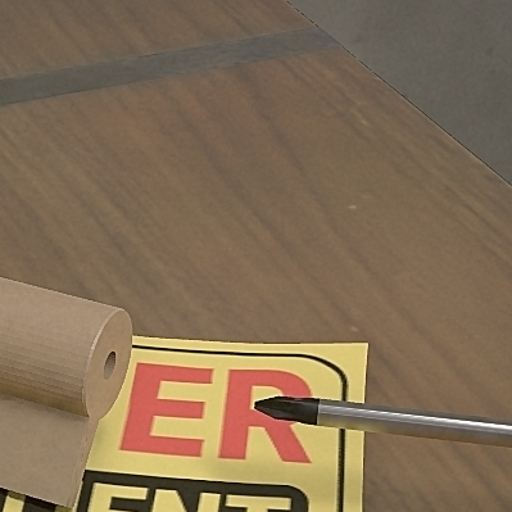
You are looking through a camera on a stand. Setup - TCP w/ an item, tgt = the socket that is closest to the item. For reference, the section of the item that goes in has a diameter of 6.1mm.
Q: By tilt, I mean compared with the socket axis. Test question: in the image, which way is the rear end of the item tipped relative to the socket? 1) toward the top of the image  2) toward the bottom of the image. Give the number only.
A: 1
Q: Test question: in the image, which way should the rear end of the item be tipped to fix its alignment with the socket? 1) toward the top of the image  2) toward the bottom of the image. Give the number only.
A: 2
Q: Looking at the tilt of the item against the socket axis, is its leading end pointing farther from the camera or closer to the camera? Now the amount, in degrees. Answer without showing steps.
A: 10.0° closer
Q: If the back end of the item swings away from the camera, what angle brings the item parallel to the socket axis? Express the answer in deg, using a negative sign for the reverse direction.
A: -10.0
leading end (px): (254, 404)
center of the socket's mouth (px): (109, 365)
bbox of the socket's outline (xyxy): [103, 351, 115, 379]
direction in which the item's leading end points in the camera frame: [-0.99, -0.11, 0.10]
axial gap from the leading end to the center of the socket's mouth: 34.7 mm
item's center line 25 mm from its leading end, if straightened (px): (363, 434)
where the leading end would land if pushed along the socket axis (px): (109, 365)
